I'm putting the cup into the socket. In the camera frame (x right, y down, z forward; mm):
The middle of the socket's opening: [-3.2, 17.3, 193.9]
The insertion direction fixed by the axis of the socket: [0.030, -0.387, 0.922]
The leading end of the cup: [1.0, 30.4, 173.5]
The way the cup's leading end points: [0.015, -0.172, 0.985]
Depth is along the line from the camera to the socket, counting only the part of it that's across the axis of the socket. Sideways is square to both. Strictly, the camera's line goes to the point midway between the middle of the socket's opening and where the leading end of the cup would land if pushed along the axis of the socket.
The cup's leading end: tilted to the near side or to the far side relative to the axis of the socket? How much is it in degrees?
far side, 13°
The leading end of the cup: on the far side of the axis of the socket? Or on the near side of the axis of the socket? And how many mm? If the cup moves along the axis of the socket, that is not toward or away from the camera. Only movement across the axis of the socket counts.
far side, 3.9 mm
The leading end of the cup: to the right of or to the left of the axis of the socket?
right
